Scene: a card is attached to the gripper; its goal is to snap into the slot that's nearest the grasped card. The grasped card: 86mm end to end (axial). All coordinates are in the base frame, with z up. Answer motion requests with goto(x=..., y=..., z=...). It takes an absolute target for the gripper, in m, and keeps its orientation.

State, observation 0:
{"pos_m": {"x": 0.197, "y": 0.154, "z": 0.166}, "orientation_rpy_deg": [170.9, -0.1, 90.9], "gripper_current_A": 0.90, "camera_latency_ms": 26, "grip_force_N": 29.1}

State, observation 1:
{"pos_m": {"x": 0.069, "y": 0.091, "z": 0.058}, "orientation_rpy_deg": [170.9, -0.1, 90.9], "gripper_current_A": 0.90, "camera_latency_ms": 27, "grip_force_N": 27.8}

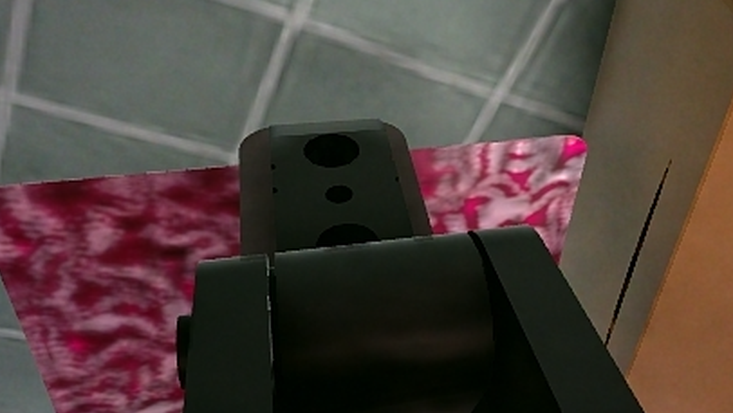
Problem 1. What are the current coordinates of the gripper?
{"x": 0.069, "y": 0.091, "z": 0.058}
